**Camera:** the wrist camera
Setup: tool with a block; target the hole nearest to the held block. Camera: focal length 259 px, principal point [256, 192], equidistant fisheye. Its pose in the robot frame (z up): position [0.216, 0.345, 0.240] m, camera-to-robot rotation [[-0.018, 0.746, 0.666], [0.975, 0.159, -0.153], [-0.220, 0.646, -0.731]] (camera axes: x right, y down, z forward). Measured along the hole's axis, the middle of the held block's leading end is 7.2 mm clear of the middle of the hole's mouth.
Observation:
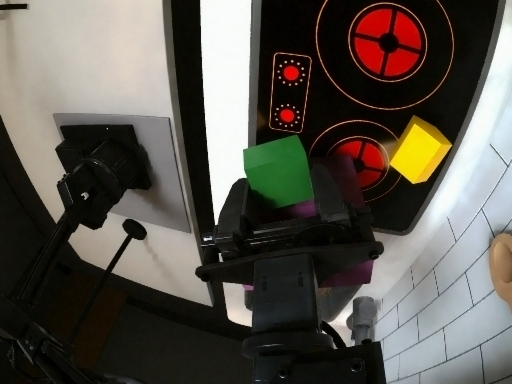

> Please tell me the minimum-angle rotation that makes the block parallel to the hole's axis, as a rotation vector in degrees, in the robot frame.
[0, -1, -1]

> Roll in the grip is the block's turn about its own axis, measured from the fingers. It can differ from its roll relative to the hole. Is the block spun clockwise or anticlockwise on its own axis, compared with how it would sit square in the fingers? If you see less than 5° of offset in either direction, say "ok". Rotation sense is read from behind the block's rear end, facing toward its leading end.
anticlockwise

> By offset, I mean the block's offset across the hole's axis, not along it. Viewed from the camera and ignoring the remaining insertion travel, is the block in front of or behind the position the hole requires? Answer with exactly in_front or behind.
behind

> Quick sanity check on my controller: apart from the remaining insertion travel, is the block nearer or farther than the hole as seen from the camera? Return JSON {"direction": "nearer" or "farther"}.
{"direction": "farther"}

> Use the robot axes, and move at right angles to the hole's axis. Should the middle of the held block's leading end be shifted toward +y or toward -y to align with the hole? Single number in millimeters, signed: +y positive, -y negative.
1.4

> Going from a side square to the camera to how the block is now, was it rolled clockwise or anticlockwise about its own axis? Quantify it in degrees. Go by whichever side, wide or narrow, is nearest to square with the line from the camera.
1° clockwise

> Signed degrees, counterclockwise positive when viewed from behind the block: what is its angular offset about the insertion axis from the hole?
+12

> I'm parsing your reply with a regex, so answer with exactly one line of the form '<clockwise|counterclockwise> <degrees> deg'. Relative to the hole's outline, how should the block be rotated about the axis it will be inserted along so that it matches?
clockwise 12 deg

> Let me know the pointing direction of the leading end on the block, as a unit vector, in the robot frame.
[0.95, 0.30, -0.01]

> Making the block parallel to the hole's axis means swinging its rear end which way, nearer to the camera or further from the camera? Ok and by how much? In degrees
0°

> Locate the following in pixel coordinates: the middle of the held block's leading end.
[284, 193]

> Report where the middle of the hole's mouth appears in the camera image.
[283, 223]

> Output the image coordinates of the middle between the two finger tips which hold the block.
[282, 183]

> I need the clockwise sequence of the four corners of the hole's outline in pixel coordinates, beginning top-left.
[256, 210], [315, 204], [316, 238], [250, 243]

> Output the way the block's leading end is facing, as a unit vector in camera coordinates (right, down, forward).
[0.28, 0.75, 0.60]

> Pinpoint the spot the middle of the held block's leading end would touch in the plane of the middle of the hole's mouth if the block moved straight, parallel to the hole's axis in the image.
[286, 201]

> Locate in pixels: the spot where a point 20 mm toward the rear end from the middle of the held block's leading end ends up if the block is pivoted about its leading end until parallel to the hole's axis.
[278, 171]

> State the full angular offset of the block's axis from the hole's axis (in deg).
1
